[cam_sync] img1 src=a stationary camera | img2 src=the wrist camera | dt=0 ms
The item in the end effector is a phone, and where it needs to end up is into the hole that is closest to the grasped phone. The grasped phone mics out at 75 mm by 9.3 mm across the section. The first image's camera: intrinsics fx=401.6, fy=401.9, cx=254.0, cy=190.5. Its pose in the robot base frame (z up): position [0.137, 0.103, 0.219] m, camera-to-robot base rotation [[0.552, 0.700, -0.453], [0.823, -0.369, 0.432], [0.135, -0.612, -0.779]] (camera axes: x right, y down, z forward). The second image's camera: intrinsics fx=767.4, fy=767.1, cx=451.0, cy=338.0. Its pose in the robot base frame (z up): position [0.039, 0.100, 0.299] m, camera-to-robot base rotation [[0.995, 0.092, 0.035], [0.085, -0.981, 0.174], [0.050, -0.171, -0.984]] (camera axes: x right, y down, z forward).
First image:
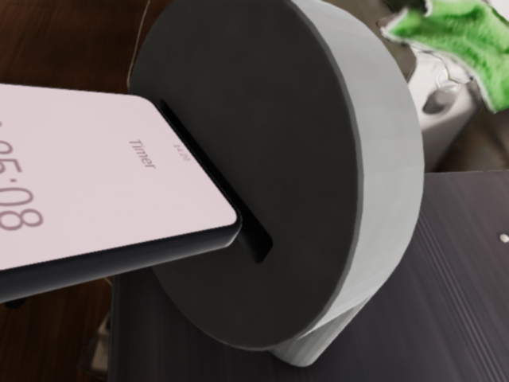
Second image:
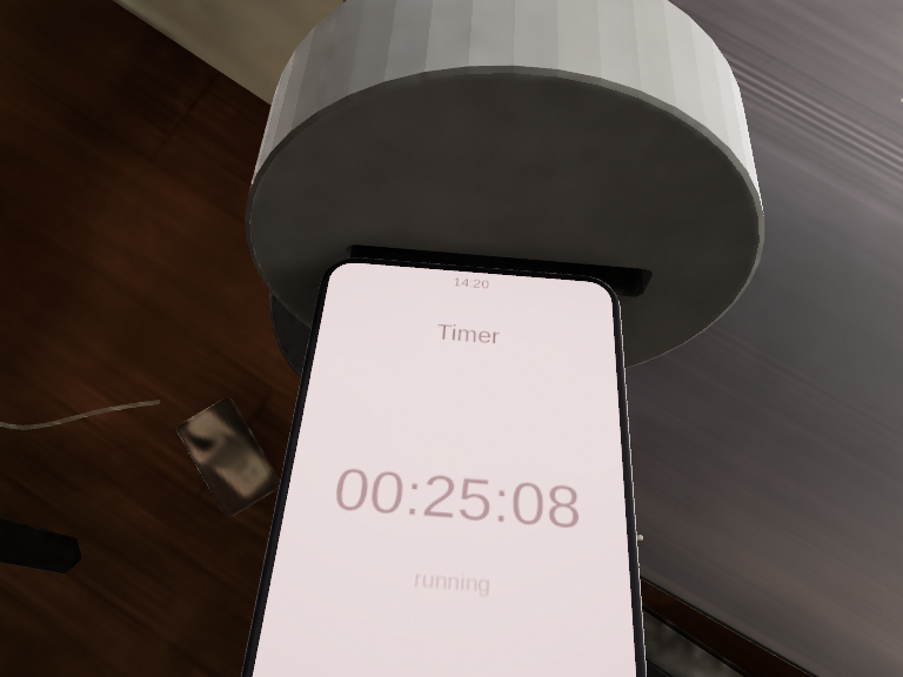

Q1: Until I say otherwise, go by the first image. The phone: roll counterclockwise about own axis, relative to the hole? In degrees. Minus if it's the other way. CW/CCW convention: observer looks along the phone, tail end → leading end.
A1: 1
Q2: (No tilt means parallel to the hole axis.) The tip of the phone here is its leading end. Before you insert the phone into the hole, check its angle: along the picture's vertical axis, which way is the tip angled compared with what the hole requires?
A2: Down
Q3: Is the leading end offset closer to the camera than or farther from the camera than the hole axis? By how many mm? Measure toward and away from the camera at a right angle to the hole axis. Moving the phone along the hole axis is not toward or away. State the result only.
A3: 5.3 mm farther
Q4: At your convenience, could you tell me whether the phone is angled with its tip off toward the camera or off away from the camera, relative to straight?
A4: Away
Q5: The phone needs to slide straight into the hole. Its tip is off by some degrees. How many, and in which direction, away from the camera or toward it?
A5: 2 degrees, away from the camera.
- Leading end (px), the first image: [191, 162]
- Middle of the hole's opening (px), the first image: [204, 173]
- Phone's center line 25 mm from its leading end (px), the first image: [129, 165]
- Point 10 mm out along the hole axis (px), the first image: [181, 175]
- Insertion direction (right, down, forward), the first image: [0.72, -0.13, 0.68]
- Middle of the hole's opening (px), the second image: [498, 271]
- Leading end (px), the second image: [471, 274]
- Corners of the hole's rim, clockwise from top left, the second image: [345, 243], [654, 269], [641, 297], [348, 273]
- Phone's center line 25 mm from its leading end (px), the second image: [465, 356]
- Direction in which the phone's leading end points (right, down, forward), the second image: [0.06, -0.83, 0.55]
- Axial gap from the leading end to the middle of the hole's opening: 1.4 mm
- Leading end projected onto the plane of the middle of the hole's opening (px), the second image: [471, 270]
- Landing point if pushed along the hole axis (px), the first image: [194, 161]
